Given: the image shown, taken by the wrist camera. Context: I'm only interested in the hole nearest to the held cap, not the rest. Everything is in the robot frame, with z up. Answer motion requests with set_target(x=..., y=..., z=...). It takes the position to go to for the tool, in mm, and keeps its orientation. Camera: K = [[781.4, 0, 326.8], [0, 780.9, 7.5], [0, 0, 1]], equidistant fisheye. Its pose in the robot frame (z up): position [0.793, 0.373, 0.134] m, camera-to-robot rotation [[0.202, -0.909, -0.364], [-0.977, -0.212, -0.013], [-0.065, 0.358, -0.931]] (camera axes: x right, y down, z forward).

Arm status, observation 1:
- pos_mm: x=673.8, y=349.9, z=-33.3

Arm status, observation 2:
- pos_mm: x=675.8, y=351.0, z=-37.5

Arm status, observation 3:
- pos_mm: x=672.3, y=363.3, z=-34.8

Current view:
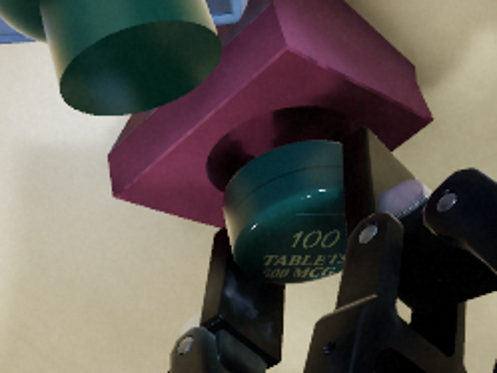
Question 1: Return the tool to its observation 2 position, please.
set_target(x=675.8, y=351.0, z=-37.5)
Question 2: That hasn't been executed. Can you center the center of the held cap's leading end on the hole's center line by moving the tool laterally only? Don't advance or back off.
set_target(x=671.8, y=363.9, z=-34.7)
